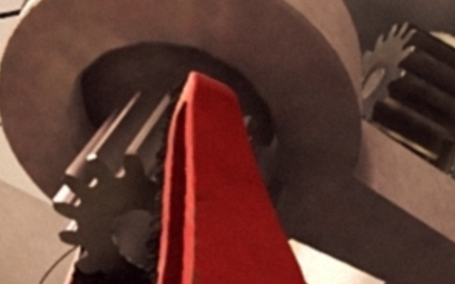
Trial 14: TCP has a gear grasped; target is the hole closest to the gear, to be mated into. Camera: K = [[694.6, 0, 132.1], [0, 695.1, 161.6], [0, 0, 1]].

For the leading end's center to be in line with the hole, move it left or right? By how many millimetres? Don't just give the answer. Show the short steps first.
Leading end at (190, 169), hole at (167, 135)
Gap along the axis ≈ 3.8 mm
Pushed straight in, it lands at (193, 158)
Its miss has a component of 30.9 px right
Scale that way ≈ 4.46 px/mm
Offset = 30.9 / 4.46 = 6.9 mm
So: left, 6.9 mm

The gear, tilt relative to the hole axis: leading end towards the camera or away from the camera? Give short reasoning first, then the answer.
Leading end at (190, 169)
10 mm back along its center line: (174, 195)
If it were straight, that would be at (181, 199)
The difference has a component of 1.4 px towards the camera
At about 3.36 px/mm, that's 1.4 / 3.36 = 0.4 mm
Its tail end leans asin(0.4 / 10) = 2° that way, so its leading end points away from the camera
So: away

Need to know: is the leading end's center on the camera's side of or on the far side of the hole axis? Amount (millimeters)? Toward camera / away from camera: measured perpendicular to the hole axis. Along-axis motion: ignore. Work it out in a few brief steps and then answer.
Leading end at (190, 169), hole at (167, 135)
Gap along the axis ≈ 3.8 mm
Pushed straight in, it lands at (193, 158)
Its miss has a component of 15.0 px away from the camera
Scale that way ≈ 3.38 px/mm
Offset = 15.0 / 3.38 = 4.4 mm
So: far side, 4.4 mm

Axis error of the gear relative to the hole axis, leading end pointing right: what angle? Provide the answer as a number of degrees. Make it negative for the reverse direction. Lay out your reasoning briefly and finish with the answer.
Leading end at (190, 169)
10 mm back along its center line: (174, 195)
If it were straight, that would be at (181, 199)
The difference has a component of 7.4 px left
At about 4.74 px/mm, that's 7.4 / 4.74 = 1.6 mm
Its tail end leans asin(1.6 / 10) = 9° that way, so its leading end points right
So: 9

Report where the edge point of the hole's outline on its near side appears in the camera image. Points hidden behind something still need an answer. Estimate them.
(193, 46)

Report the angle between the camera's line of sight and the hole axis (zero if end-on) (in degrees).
40°
